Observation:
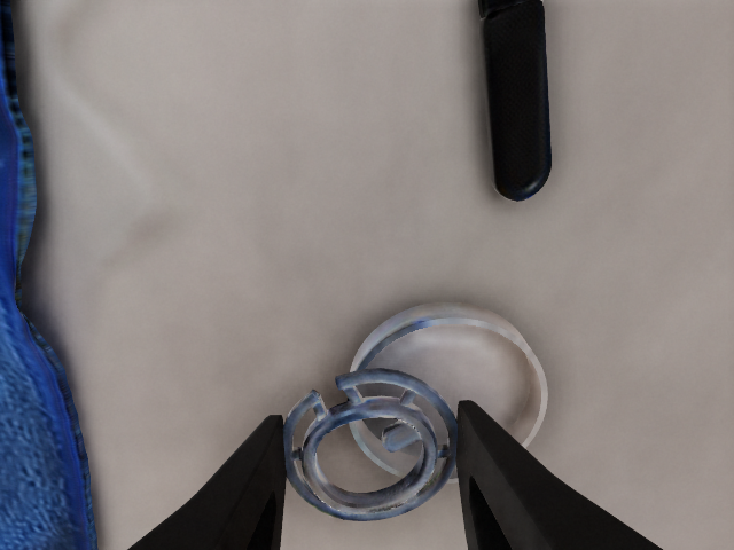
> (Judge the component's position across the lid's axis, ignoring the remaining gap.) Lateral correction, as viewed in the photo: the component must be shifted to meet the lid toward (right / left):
Right
